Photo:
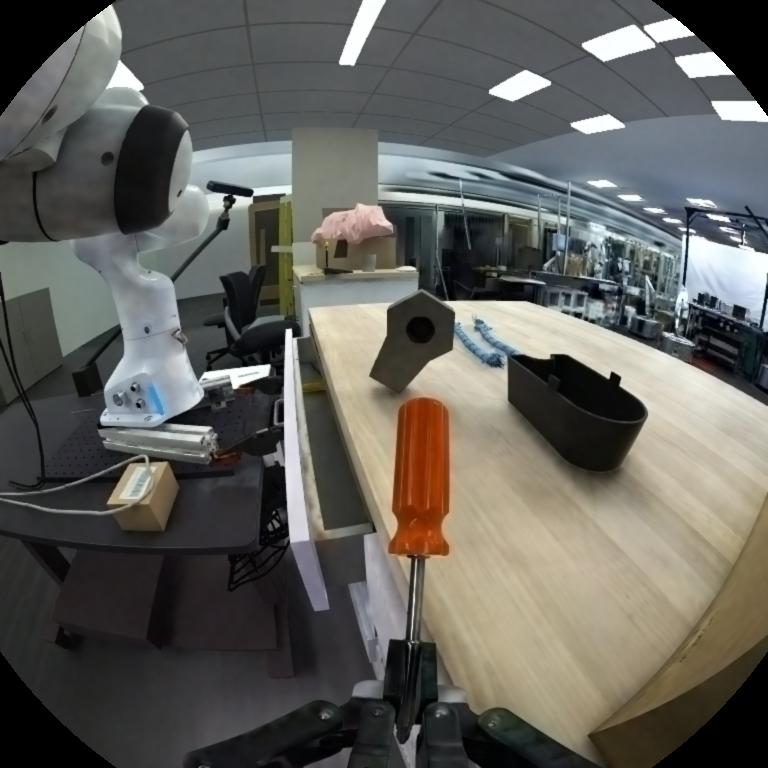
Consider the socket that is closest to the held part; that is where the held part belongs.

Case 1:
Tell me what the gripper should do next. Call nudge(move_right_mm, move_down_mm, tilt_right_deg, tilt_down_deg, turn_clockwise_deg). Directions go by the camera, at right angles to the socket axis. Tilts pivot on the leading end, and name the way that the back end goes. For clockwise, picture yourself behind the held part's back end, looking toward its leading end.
nudge(-2.3, 3.7, -1, -32, 0)
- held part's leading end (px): (423, 406)
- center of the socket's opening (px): (420, 330)
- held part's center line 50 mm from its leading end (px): (421, 489)
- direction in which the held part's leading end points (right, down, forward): [0.08, -0.83, 0.56]
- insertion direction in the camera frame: [0.11, -0.41, 0.91]
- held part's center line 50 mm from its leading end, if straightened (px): (423, 458)
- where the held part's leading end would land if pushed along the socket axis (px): (422, 327)
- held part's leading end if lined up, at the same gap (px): (419, 412)
